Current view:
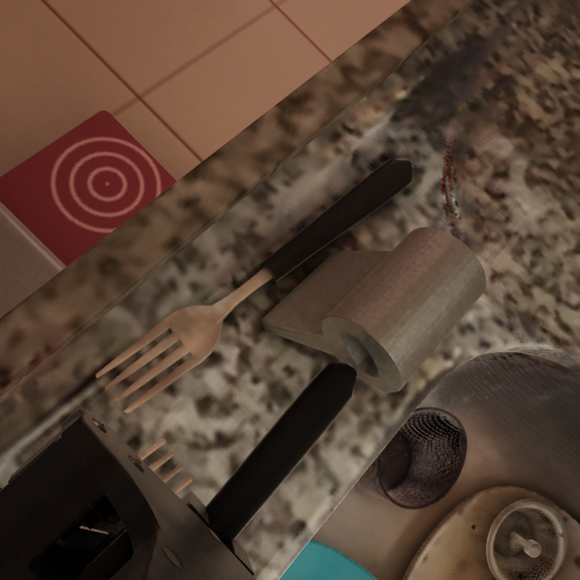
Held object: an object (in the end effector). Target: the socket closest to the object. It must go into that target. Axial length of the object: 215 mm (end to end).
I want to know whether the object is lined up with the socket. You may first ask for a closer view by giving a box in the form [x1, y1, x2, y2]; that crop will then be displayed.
[190, 270, 400, 480]
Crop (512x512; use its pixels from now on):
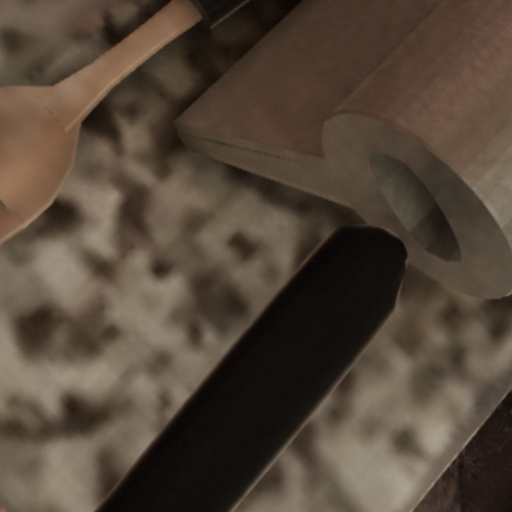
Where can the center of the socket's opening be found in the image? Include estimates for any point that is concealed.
x=415, y=208
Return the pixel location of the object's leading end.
x=384, y=246
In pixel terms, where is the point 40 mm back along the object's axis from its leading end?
x=227, y=435
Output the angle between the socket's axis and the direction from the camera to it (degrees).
67°
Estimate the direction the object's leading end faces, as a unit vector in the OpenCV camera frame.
[0.58, -0.53, 0.62]
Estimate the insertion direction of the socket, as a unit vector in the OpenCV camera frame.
[0.67, -0.63, 0.39]
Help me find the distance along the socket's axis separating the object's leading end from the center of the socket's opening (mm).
5.0 mm
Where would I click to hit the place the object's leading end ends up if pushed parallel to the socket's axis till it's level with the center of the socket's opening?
x=405, y=223
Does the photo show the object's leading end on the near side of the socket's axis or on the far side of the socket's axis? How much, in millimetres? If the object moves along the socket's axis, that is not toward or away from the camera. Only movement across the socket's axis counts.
Far side, 6.9 mm
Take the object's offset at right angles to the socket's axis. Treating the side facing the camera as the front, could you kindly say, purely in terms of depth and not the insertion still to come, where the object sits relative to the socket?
Behind it
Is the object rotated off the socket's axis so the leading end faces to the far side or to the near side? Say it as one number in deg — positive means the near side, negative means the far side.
-15
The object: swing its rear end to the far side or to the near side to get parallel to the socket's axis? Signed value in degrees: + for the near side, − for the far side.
-15
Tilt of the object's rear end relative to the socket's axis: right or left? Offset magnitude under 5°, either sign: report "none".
none
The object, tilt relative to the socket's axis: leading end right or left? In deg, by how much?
Left, 2°
